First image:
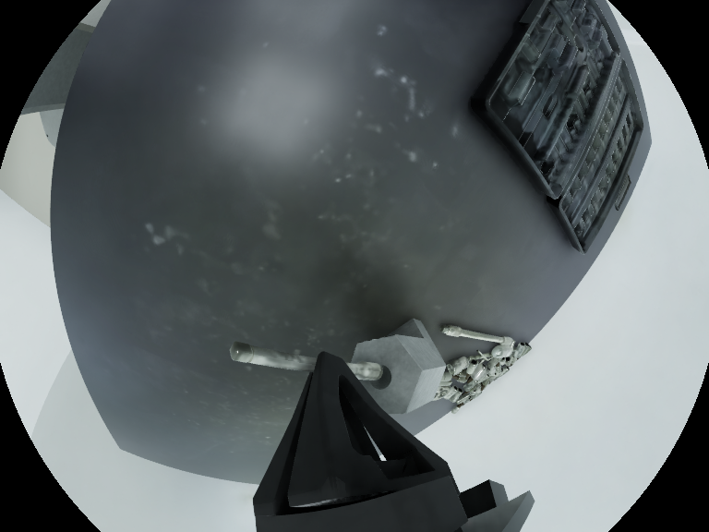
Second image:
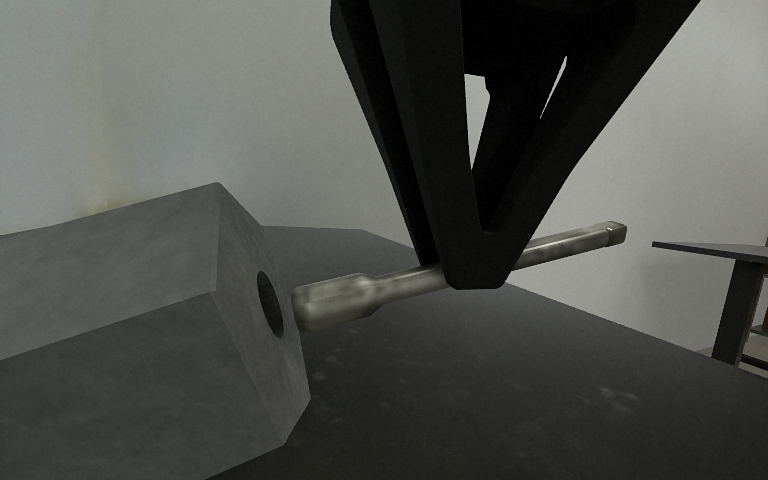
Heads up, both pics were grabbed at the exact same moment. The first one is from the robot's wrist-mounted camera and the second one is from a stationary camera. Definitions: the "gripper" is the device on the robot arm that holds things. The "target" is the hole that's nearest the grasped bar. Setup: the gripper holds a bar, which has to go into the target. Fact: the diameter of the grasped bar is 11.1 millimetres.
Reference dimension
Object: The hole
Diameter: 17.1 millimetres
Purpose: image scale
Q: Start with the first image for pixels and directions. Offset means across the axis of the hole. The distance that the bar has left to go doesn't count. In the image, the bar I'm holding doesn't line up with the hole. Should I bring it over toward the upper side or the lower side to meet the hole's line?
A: lower
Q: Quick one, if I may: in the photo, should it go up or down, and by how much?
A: Down, 3.8 mm
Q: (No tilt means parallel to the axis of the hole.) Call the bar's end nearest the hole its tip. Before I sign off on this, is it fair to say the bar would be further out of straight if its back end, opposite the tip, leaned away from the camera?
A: Yes
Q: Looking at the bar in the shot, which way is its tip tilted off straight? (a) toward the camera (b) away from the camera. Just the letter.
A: a
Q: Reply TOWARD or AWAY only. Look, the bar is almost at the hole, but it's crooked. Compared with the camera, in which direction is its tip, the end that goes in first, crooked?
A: TOWARD
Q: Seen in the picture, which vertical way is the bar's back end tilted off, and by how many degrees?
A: Up, 6°
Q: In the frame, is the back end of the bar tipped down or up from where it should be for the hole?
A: up
